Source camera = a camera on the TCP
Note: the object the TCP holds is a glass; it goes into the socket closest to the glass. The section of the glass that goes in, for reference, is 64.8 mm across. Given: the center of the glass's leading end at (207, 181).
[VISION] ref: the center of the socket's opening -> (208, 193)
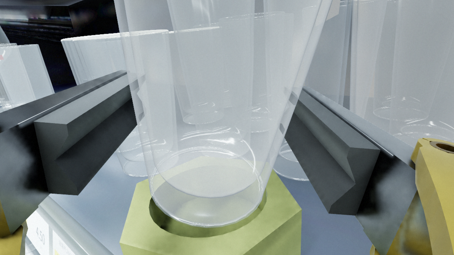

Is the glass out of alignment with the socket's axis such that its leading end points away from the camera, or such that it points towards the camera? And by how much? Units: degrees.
away, 12°

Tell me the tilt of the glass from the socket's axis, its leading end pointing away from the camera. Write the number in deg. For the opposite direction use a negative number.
+12

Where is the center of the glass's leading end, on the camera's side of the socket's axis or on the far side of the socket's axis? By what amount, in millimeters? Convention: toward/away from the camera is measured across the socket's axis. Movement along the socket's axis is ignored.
0 mm

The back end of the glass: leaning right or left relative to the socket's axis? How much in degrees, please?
right, 9°

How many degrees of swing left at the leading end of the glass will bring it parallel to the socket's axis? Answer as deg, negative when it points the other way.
-9

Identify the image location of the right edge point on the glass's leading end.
(260, 180)

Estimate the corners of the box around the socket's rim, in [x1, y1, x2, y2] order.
[148, 165, 266, 237]

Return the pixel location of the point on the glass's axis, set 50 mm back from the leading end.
(213, 100)

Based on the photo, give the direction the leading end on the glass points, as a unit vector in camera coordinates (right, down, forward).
[-0.08, 0.84, 0.54]

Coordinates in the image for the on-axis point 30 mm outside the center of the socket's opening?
(201, 145)

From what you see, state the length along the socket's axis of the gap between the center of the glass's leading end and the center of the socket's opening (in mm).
8 mm

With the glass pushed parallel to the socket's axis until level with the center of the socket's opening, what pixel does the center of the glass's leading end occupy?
(209, 194)

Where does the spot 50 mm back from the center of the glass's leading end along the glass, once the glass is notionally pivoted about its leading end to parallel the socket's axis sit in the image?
(195, 93)
